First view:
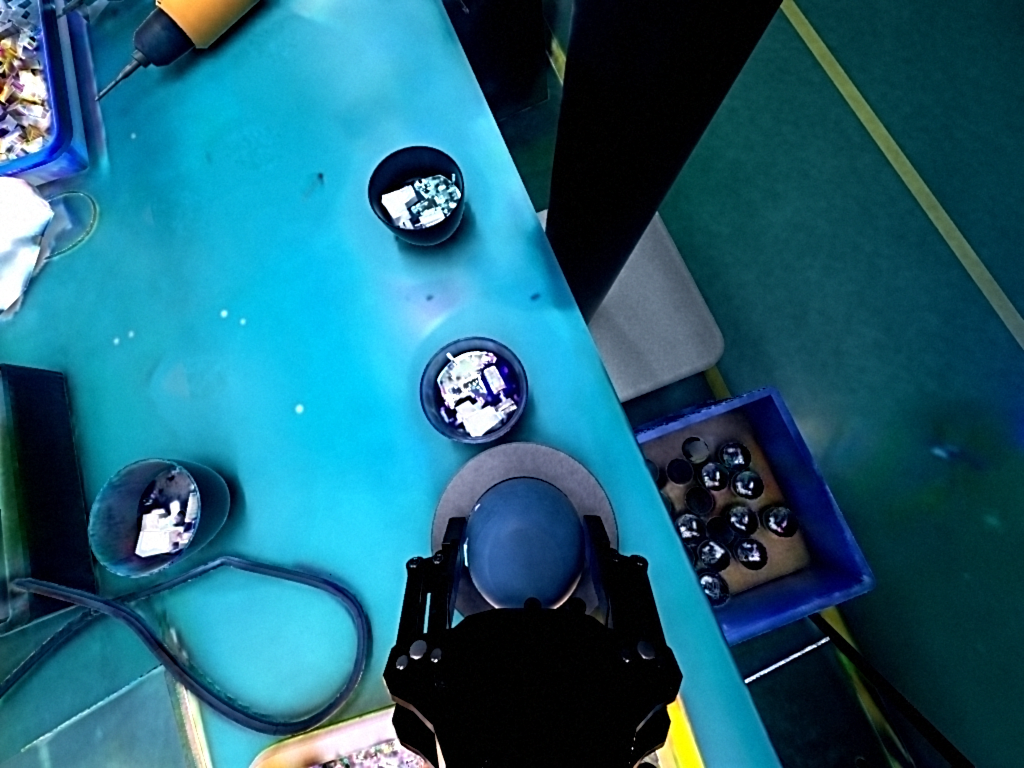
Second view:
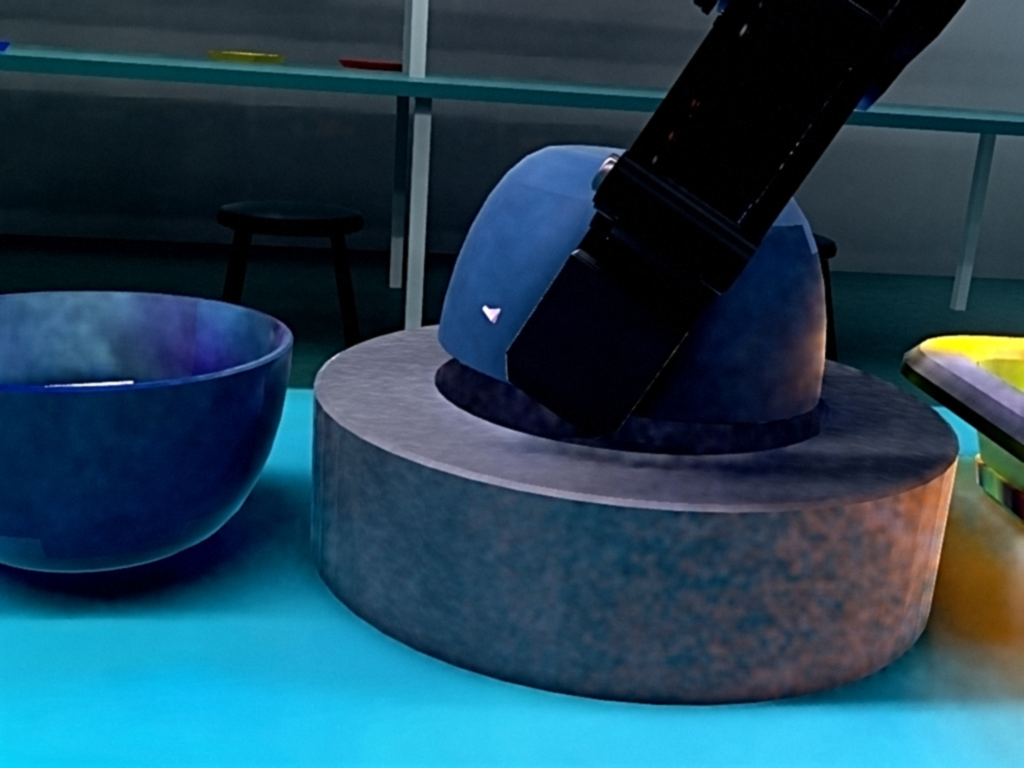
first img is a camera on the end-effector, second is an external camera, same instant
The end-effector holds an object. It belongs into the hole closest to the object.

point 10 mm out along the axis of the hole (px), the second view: (636, 329)
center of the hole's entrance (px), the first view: (524, 537)
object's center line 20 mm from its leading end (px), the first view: (525, 553)
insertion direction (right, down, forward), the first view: [0.03, 0.17, 0.98]
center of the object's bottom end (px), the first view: (524, 537)
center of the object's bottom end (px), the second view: (626, 361)
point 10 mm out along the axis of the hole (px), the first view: (524, 543)

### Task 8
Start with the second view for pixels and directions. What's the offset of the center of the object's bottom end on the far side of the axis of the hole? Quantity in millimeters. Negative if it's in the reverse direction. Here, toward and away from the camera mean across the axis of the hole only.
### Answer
0.2
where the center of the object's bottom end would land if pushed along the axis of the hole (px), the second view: (623, 387)
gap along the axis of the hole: 4.5 mm
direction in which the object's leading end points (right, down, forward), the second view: [-0.14, 0.95, 0.27]

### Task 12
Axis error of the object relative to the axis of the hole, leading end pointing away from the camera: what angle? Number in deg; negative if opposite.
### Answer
-0.5
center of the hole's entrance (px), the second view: (630, 388)

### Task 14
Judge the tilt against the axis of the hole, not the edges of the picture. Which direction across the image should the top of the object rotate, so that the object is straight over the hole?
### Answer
Left
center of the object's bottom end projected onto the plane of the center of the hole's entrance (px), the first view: (524, 535)

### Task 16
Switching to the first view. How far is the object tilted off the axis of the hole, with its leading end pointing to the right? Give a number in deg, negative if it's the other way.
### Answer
-0.8
